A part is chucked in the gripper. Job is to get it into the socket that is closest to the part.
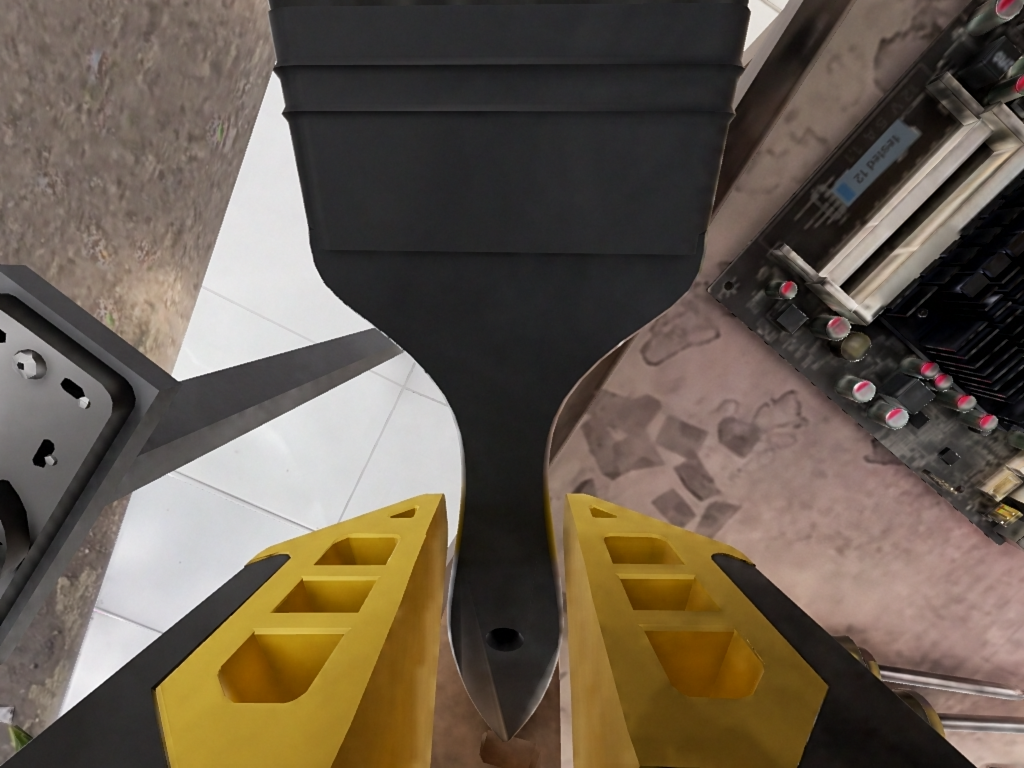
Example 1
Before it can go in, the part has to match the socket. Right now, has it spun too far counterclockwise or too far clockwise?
counterclockwise

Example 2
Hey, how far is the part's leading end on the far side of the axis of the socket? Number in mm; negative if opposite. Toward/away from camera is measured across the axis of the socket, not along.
+3

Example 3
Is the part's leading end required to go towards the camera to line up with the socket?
yes

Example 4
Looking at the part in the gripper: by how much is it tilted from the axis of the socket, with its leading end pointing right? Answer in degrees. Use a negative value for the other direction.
+8

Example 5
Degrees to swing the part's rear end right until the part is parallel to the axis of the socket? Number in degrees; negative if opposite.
+8

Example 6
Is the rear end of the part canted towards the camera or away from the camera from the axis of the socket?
towards

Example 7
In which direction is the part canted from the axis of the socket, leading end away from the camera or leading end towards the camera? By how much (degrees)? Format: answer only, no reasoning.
14° away
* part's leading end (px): (505, 733)
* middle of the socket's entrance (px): (510, 752)
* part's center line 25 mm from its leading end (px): (505, 686)
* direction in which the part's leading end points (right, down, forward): [-0.01, 0.90, 0.43]
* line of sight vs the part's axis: 25°
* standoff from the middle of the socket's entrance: 1 mm
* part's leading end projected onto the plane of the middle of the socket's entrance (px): (504, 737)
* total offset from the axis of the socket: 5 mm
